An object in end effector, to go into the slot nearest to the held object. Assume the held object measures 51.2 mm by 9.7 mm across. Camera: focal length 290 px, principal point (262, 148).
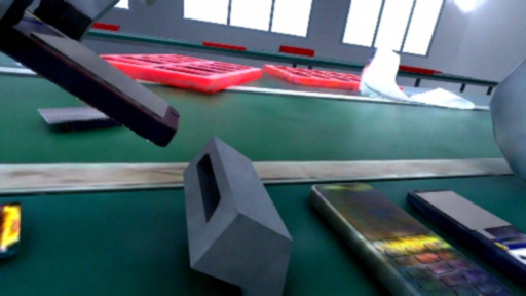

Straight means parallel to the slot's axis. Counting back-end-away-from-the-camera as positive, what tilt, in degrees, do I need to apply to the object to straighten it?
-7 degrees
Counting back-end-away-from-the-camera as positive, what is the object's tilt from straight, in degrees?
7 degrees
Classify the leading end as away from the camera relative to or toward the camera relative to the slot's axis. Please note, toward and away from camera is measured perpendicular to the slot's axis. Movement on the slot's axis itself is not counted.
Away
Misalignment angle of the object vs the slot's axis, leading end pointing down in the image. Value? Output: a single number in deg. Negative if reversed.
1
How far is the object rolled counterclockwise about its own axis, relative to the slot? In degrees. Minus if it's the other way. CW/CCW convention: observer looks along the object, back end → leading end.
5
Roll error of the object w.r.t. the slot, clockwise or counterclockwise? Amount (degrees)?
Counterclockwise, 5°
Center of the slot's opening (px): (207, 181)
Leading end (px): (174, 128)
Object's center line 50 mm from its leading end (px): (66, 59)
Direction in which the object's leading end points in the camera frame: [0.76, 0.54, 0.36]
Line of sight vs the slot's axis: 67°
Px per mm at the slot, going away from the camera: 0.8
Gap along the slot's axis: 26.4 mm
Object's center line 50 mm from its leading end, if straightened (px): (62, 57)
